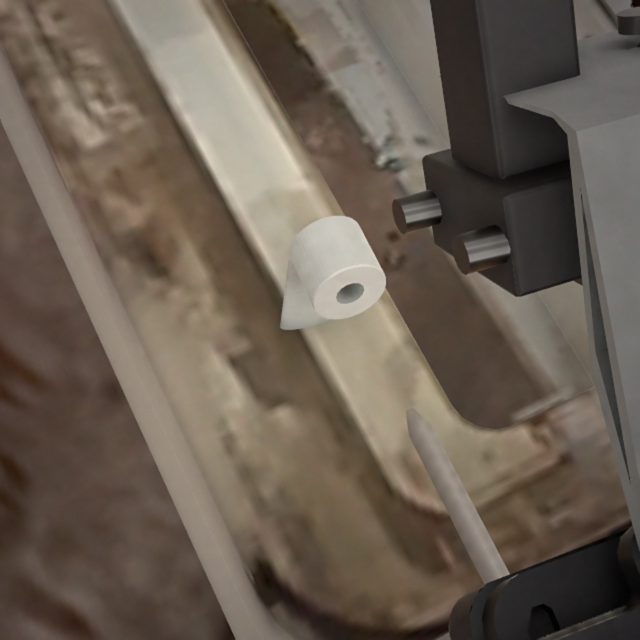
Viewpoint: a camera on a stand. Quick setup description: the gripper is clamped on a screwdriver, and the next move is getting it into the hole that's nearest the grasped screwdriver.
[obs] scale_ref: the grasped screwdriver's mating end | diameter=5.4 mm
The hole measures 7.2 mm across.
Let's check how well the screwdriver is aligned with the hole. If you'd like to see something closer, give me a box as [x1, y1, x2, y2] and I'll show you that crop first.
[220, 210, 560, 550]
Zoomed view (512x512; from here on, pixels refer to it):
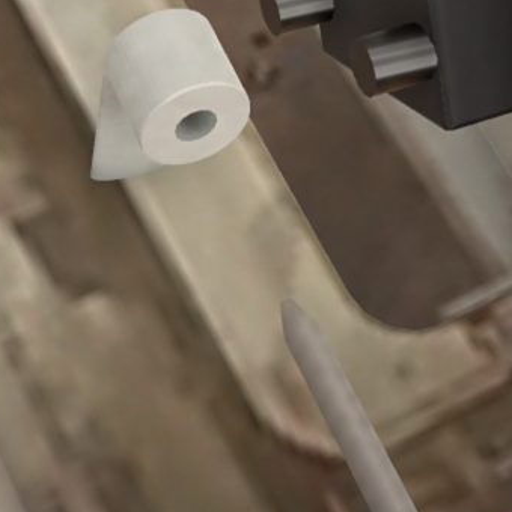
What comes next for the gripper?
Shift the screwdriver 3.5 mm away from the viewer. Then push it straight in.
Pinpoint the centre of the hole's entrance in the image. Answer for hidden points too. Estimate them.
[196, 125]
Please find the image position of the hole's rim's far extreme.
[202, 137]
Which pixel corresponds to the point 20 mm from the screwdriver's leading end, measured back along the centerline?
[343, 415]
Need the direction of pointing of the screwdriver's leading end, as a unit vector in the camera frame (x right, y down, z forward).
[-0.36, -0.75, 0.55]
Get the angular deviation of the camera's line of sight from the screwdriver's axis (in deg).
62
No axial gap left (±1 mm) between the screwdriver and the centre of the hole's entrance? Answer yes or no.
No
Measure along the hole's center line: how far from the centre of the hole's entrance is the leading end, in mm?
36.9 mm
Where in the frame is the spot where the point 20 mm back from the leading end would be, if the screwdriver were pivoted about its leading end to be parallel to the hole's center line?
[341, 414]
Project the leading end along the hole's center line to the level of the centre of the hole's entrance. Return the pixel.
[192, 113]
